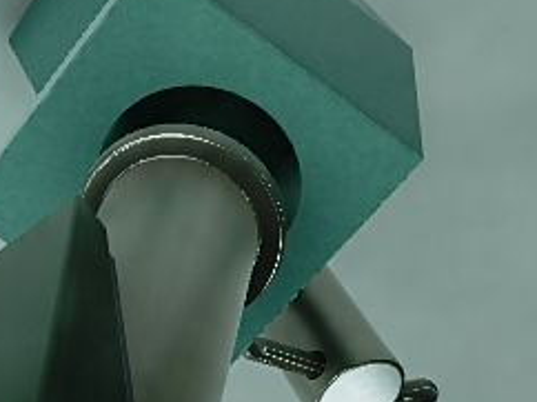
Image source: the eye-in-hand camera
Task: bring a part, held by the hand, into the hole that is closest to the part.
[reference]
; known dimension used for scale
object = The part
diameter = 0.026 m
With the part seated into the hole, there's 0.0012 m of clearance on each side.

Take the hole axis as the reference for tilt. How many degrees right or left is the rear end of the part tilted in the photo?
2° left.
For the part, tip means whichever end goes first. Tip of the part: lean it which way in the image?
Left
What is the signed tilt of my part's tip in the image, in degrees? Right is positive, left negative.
2°
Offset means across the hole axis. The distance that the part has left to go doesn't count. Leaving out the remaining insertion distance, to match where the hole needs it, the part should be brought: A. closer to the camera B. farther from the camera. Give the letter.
B
